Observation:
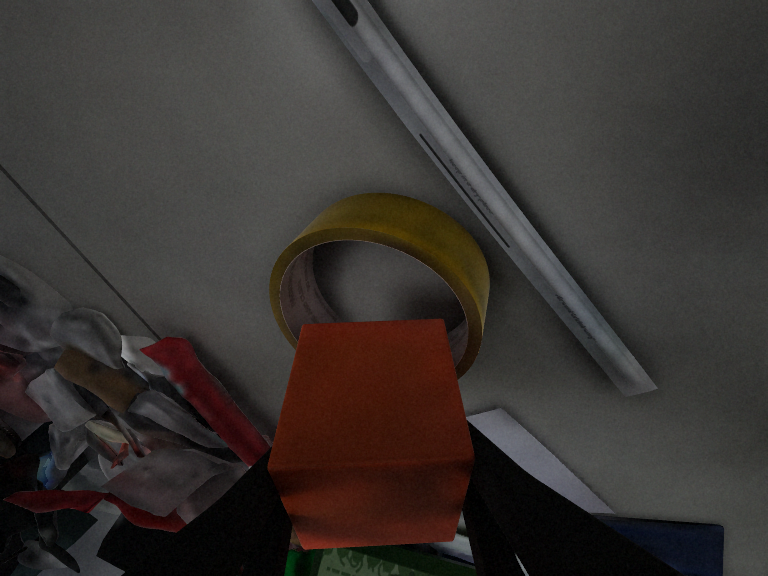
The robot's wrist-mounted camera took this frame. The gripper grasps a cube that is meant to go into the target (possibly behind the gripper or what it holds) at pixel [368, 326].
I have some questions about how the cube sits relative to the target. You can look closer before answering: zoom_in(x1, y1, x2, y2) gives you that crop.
zoom_in(210, 156, 630, 576)
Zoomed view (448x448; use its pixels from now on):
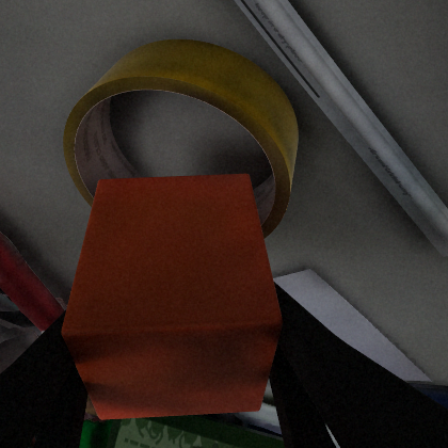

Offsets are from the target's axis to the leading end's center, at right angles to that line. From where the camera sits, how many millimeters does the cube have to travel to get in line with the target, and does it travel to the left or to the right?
9.2 mm, to the left

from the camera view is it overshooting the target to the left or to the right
to the right

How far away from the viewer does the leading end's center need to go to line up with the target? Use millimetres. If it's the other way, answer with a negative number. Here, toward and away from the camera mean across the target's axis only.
-7.8

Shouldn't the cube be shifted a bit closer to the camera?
Yes

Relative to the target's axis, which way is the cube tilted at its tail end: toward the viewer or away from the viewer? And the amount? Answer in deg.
6° toward

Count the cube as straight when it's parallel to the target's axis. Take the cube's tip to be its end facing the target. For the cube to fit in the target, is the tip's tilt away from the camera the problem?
Yes

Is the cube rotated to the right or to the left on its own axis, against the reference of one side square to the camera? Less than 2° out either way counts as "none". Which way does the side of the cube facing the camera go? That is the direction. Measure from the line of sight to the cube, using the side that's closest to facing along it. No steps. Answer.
none

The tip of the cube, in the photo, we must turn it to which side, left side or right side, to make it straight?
right

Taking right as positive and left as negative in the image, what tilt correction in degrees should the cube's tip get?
18°

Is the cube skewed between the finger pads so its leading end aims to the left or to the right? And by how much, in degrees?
0°
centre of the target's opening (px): [169, 181]
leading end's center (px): [176, 227]
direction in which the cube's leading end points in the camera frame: [-0.04, -0.59, 0.80]
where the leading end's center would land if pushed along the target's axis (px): [185, 204]
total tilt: 19°
